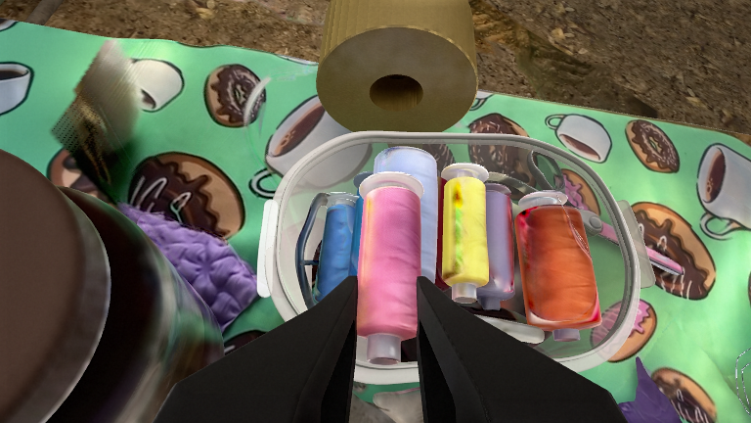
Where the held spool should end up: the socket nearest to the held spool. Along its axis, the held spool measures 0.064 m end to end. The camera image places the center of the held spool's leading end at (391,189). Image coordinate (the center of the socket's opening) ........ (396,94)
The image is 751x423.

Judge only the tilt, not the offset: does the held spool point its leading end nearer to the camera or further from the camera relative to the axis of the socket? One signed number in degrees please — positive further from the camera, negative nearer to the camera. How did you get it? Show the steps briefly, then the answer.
If it were straight, the held spool would be seen about 60° from end-on
It's seen about 55° from end-on
Its back end leans 60 - 55 = 5° nearer to the camera, so its leading end points further from the camera
Answer: +5
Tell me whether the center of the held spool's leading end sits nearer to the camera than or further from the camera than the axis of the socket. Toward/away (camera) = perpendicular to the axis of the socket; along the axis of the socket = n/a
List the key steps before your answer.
Leading end at (391,189), socket at (396,94)
Gap along the axis ≈ 64.0 mm
Pushed straight in, it lands at (395,67)
Its miss has a component of 26.4 px nearer to the camera
Scale that way ≈ 1.56 px/mm
Offset = 26.4 / 1.56 = 16.9 mm
Answer: Nearer
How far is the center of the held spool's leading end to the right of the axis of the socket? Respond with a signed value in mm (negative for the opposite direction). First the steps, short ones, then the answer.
Leading end at (391,189), socket at (396,94)
Gap along the axis ≈ 64.0 mm
Pushed straight in, it lands at (395,67)
Its miss has a component of 1.5 px to the left
Scale that way ≈ 2.12 px/mm
Offset = 1.5 / 2.12 = 0.7 mm
Answer: -0.7
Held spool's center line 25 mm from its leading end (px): (389,247)
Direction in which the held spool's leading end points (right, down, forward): [0.05, -0.85, 0.53]
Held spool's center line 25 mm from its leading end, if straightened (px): (389,250)
